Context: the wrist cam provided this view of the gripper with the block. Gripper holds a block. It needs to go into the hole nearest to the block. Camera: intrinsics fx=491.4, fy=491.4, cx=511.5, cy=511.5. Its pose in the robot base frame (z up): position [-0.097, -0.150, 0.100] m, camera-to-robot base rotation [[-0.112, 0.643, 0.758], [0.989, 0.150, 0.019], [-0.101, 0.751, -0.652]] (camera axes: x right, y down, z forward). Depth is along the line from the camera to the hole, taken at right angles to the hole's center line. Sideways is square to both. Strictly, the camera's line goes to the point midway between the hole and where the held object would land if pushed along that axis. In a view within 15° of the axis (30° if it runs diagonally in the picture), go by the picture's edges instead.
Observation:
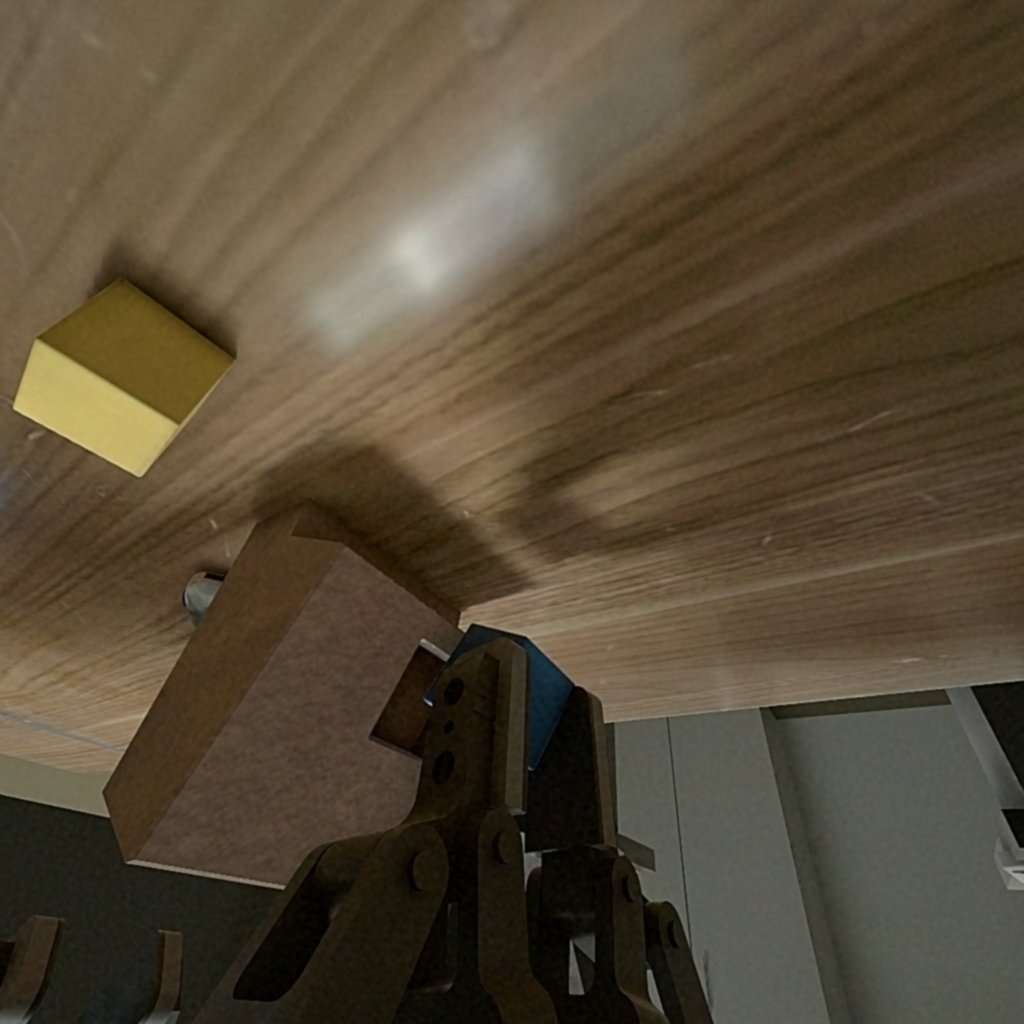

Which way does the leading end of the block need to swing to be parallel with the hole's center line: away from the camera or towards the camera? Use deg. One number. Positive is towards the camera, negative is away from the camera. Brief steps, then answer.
If it were straight, the block would be seen about 45° from end-on
It's seen about 38° from end-on
Its rear end leans 45 - 38 = 7° towards the camera, so its leading end points away from the camera
=> 7
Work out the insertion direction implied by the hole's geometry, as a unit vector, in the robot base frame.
[0.59, -0.70, -0.40]
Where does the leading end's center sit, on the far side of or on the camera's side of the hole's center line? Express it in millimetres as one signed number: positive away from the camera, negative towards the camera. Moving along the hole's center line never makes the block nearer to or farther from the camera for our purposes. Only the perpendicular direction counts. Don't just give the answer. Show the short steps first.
Leading end at (474,681), hole at (430,705)
Gap along the axis ≈ 7.4 mm
Pushed straight in, it lands at (458,675)
Its miss has a component of 14.0 px away from the camera
Scale that way ≈ 2.43 px/mm
Offset = 14.0 / 2.43 = 5.8 mm
=> 5.8
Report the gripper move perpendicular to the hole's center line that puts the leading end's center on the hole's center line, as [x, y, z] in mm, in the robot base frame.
[-0.8, -6.6, 10.5]
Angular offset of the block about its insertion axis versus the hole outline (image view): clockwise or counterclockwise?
clockwise
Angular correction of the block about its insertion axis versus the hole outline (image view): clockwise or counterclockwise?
counterclockwise
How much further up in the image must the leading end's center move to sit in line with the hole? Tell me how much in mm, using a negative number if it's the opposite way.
-11.0
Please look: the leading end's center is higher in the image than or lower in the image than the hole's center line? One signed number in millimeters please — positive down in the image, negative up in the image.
-11.0
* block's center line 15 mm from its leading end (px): (505,693)
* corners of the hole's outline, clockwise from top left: (422,637), (482,677), (438,770), (367,738)
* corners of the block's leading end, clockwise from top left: (471,621), (519,666), (477,740), (421,698)
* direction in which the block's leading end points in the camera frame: [-0.64, 0.03, 0.77]
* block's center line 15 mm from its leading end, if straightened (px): (510,695)
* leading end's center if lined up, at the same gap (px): (446,712)
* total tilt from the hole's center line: 7°
